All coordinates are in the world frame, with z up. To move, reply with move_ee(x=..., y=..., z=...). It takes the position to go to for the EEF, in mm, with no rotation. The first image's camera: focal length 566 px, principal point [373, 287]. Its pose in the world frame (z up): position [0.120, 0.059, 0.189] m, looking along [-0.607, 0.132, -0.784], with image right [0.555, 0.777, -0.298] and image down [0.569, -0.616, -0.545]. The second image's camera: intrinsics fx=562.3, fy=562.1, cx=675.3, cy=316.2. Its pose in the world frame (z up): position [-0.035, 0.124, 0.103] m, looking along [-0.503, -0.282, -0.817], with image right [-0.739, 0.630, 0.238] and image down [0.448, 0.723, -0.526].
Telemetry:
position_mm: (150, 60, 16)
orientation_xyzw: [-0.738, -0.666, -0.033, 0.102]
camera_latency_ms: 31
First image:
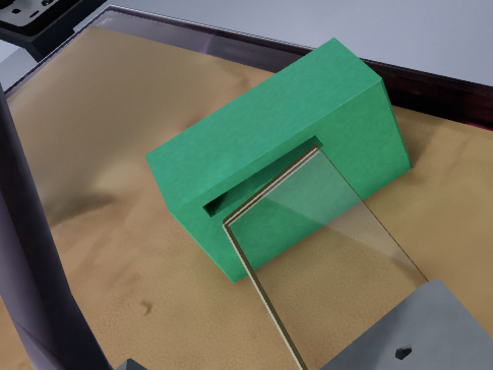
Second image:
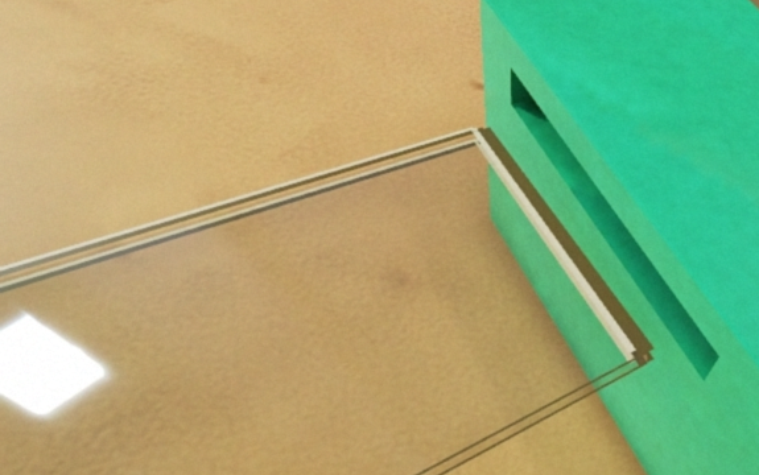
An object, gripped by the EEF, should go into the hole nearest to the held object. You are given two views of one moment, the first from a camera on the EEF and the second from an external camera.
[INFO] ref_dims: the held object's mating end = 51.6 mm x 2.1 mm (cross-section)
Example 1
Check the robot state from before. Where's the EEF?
(150, 60, 16)
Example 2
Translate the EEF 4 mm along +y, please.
move_ee(x=150, y=64, z=16)
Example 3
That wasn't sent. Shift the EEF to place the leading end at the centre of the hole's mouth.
move_ee(x=144, y=61, z=16)
